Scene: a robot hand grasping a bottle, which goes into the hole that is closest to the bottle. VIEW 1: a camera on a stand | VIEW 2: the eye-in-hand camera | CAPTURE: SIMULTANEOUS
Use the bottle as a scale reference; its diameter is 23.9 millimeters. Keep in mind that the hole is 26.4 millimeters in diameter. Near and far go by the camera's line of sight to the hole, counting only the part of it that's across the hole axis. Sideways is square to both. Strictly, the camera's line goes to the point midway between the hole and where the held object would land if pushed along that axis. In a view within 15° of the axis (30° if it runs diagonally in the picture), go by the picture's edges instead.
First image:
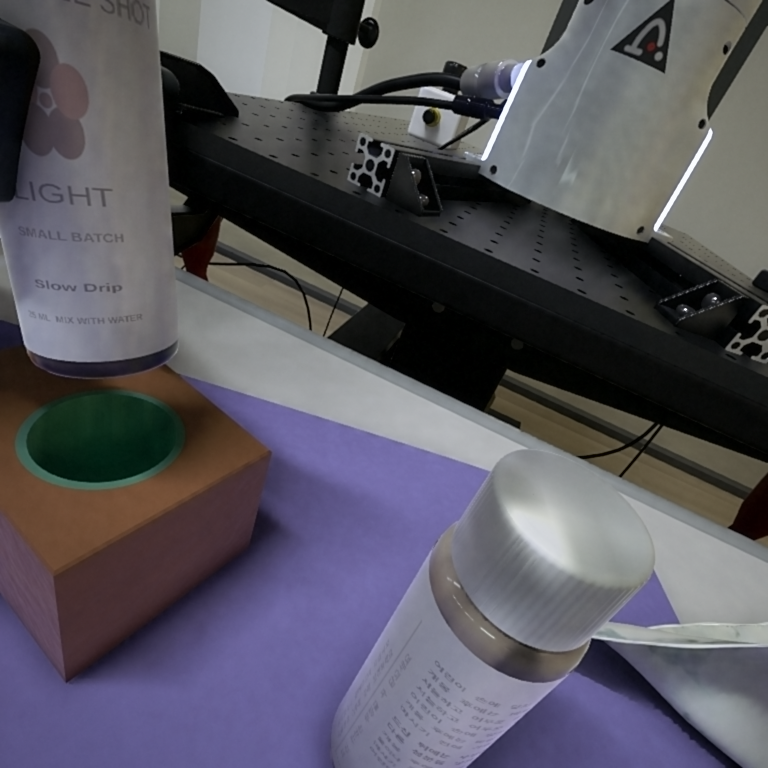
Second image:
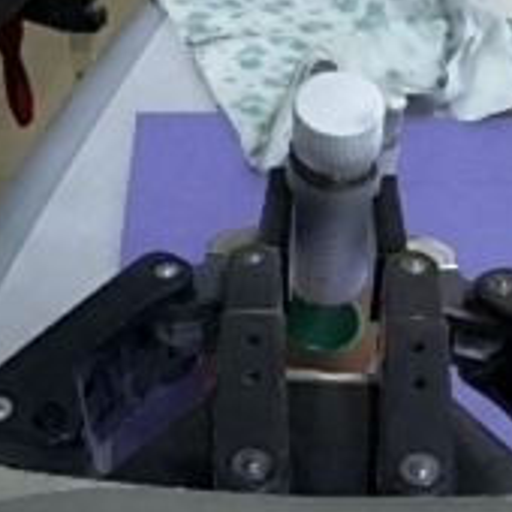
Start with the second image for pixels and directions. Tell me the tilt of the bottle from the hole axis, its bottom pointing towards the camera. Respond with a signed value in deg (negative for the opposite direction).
-13

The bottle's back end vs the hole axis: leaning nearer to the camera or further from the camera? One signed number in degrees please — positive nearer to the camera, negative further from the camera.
13

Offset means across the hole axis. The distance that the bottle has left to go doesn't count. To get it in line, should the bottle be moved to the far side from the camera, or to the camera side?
To the camera side, 0.6 mm.

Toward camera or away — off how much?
0.6 mm away from the camera.

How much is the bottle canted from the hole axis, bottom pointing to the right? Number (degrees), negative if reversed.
3

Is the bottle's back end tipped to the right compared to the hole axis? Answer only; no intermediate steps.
No
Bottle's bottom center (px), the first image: [109, 354]
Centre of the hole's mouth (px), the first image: [107, 433]
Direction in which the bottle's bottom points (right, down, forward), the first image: [-0.12, 0.90, 0.43]
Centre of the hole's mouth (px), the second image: [320, 319]
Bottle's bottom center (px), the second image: [327, 277]
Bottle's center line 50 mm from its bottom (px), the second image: [334, 176]
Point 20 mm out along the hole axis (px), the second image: [327, 278]
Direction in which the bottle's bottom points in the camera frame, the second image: [-0.07, 0.62, 0.78]
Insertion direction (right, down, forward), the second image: [-0.16, 0.77, 0.62]
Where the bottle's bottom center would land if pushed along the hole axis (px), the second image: [320, 317]
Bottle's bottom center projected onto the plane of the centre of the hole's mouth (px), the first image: [110, 434]

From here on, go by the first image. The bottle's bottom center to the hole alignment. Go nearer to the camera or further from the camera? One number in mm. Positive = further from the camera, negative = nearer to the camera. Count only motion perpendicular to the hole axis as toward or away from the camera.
0.3
